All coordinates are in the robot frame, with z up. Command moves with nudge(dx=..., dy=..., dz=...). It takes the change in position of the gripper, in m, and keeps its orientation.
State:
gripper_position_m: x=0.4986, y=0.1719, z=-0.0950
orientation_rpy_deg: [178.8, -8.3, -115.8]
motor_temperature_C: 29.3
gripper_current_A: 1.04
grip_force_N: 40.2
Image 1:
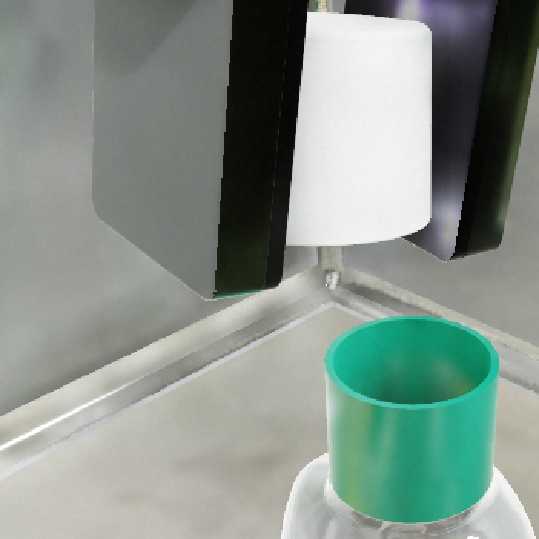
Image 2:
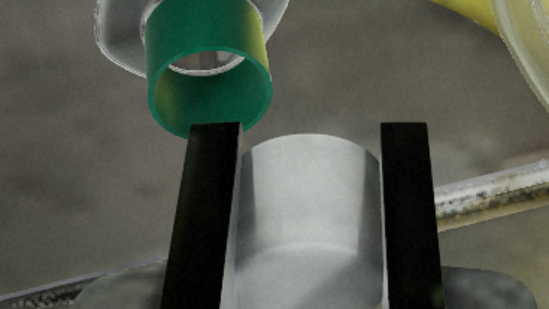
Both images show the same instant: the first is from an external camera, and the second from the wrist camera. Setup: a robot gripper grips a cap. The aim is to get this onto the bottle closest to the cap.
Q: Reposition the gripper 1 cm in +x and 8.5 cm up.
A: nudge(dx=0.0100, dy=0.0000, dz=0.0850)
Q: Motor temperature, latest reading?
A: 29.3 C
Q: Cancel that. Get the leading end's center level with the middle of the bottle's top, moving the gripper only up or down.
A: nudge(dx=0.0000, dy=0.0000, dz=-0.0217)
